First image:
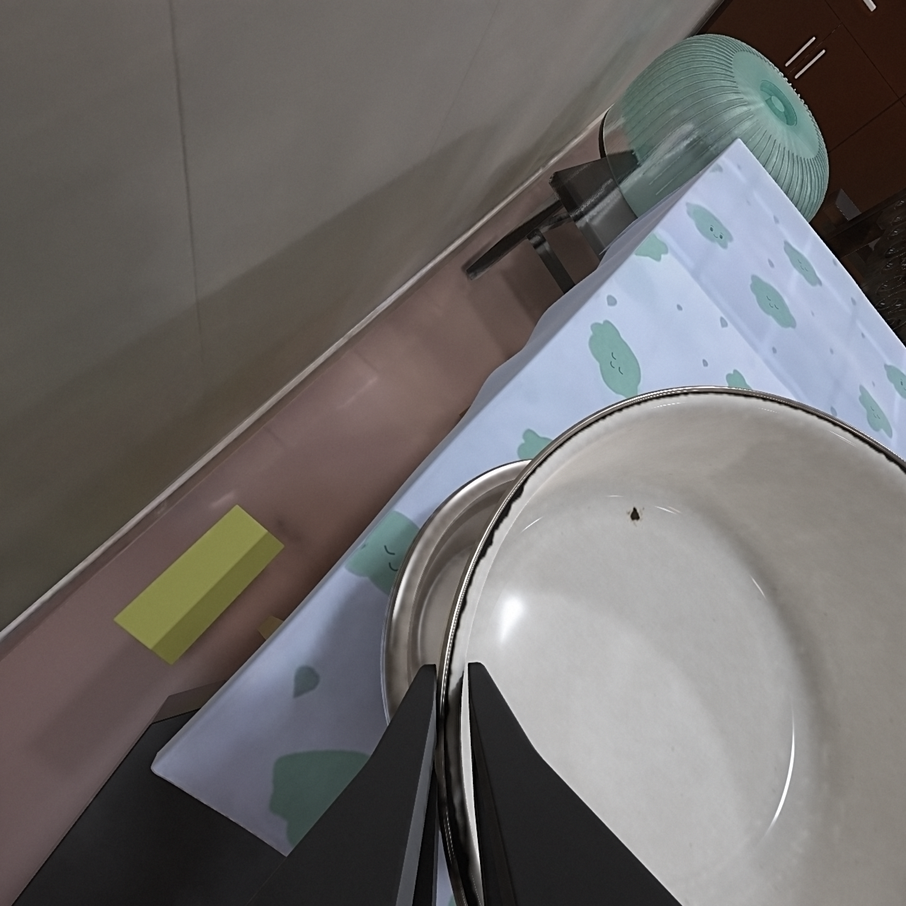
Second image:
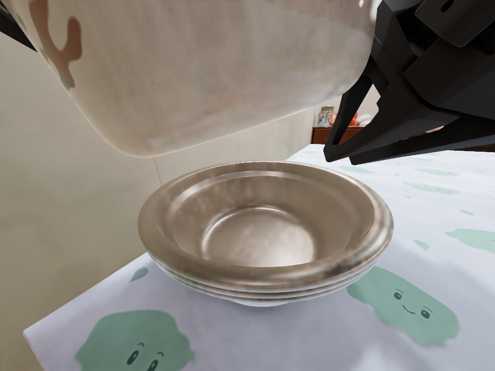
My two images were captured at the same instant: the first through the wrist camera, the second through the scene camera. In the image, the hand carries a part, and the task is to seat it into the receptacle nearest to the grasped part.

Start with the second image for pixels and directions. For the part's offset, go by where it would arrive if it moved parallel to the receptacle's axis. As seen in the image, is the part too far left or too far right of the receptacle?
Too far left
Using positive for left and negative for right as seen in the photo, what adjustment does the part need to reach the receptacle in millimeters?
-13 mm
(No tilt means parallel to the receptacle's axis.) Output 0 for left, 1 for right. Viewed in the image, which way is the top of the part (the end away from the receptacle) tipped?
0
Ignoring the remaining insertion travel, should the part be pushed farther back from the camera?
Yes.
